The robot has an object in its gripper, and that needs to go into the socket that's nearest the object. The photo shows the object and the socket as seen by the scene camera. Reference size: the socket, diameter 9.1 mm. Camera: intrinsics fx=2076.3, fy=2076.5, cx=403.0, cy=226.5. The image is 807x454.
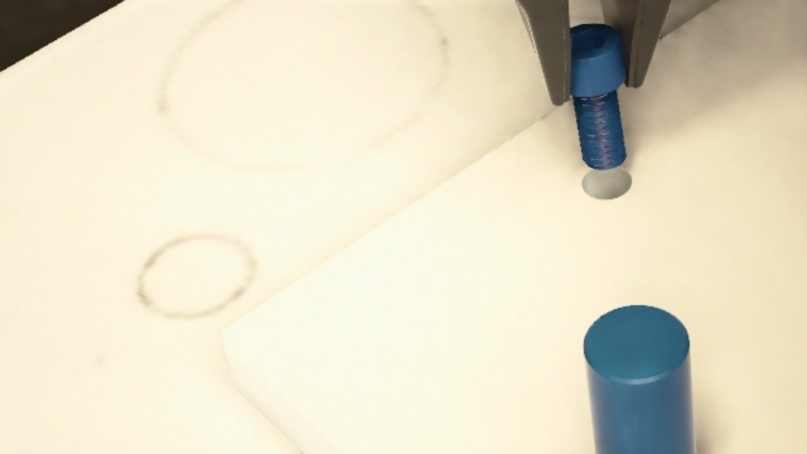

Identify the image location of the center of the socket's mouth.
[606, 181]
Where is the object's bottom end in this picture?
[604, 158]
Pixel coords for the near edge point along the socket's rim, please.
[608, 199]
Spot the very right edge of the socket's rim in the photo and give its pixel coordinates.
[631, 179]
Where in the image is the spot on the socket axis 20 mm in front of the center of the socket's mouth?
[599, 101]
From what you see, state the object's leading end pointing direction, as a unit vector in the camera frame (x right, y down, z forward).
[0.18, 0.81, 0.56]
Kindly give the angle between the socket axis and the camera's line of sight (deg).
46°
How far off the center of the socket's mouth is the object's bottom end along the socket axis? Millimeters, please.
6.4 mm
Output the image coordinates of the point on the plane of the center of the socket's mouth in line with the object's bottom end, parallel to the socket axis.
[606, 183]
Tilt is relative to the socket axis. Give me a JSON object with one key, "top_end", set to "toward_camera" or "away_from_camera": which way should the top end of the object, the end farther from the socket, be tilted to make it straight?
{"top_end": "toward_camera"}
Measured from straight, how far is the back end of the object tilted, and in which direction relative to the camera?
10°, away from the camera
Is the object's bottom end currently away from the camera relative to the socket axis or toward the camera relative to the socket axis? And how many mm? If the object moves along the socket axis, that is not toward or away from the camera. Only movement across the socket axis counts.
Toward, 0.3 mm
